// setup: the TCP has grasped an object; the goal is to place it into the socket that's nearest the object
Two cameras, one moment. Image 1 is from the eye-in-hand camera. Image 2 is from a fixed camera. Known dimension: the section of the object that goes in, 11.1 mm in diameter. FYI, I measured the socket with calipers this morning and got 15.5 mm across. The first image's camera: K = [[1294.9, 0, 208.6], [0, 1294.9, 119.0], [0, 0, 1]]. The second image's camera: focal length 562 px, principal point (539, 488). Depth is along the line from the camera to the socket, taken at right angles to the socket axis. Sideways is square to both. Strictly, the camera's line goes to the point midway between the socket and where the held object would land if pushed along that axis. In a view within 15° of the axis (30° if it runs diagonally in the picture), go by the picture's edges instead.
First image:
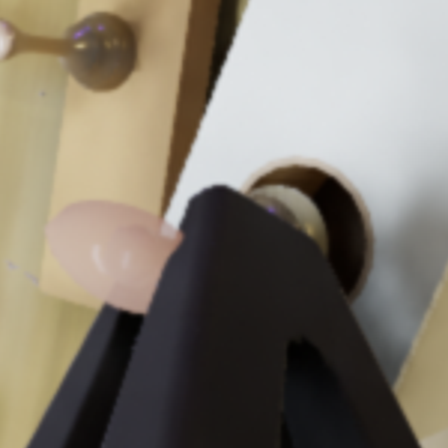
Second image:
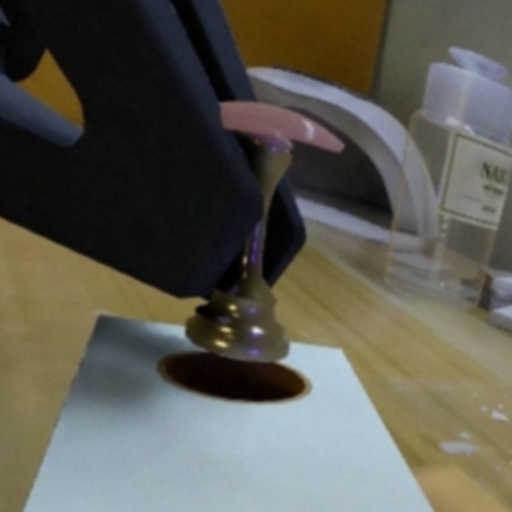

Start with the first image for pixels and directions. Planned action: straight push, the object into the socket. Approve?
No. Swing the object's back end 4 deg toward the viewer, pivoting on its leading end. Then push it straight in.
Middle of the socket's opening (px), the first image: (296, 241)
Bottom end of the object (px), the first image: (281, 242)
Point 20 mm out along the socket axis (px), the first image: (188, 252)
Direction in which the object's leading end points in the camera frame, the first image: [0.60, 0.02, 0.80]
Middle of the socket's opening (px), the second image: (239, 375)
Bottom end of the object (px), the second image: (238, 346)
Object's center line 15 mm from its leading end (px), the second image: (255, 218)
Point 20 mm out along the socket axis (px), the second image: (249, 205)
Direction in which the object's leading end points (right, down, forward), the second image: [-0.33, 0.87, 0.38]
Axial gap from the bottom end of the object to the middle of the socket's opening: 3.9 mm
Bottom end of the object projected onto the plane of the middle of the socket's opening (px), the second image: (236, 375)
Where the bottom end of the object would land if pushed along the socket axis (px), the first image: (300, 240)
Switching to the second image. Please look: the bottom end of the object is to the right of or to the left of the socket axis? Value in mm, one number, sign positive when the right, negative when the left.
-0.3
